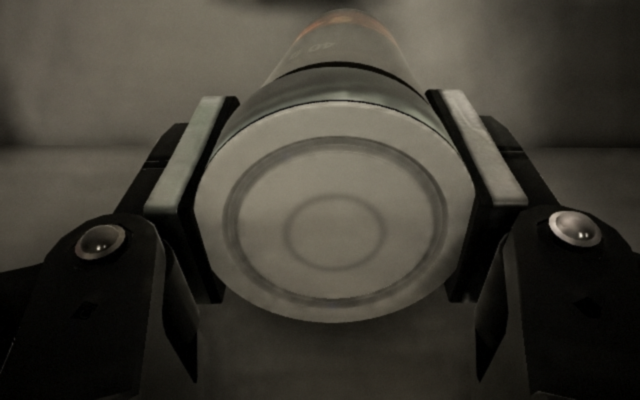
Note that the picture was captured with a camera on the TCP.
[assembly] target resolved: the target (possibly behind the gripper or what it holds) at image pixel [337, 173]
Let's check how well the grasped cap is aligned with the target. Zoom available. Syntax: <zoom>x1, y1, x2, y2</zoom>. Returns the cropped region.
<zoom>210, 0, 570, 360</zoom>
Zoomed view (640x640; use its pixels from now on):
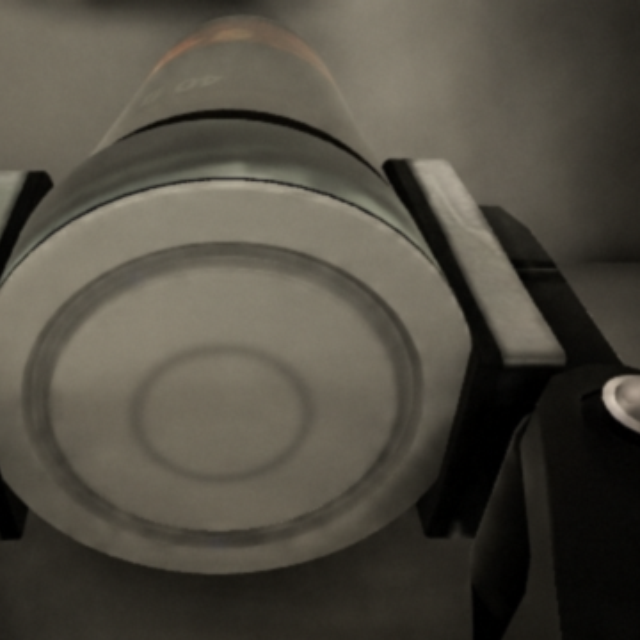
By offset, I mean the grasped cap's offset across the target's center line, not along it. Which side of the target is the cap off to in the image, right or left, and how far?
Left, 0.7 mm
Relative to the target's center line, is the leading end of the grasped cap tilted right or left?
left
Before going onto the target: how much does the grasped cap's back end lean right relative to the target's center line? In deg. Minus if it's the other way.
4.3
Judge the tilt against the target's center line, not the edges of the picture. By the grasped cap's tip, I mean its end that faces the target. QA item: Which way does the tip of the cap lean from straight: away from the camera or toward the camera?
The tip leans 5.3° toward the camera.
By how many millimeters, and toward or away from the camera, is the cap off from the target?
1.0 mm toward the camera.
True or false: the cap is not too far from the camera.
True
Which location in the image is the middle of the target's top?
(226, 308)
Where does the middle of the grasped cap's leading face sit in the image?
(217, 330)
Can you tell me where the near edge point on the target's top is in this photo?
(244, 107)
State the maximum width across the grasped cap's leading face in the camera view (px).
428 px
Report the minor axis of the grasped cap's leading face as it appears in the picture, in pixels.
357 px
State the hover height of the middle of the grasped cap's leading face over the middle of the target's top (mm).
6.7 mm
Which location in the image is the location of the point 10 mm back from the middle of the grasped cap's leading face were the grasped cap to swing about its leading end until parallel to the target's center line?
(212, 388)
